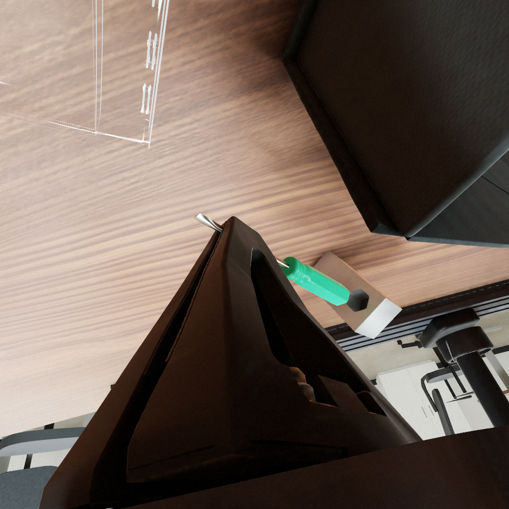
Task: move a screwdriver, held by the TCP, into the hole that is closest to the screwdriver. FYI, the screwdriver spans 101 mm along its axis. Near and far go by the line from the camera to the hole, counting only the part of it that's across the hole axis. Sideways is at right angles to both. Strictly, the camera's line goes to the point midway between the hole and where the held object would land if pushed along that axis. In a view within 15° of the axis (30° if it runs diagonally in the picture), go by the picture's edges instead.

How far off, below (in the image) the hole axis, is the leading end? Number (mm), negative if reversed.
2.4
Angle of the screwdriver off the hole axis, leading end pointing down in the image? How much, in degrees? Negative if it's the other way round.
0
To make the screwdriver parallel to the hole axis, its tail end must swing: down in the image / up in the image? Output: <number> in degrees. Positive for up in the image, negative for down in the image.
0
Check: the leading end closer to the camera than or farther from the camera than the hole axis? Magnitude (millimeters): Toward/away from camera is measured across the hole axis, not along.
1.7 mm closer
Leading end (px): (341, 296)
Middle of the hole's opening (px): (357, 300)
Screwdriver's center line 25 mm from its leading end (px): (318, 283)
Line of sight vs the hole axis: 26 degrees
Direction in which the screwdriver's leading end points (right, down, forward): [0.65, 0.35, 0.68]
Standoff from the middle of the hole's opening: 21.4 mm
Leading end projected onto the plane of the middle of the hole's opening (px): (358, 305)
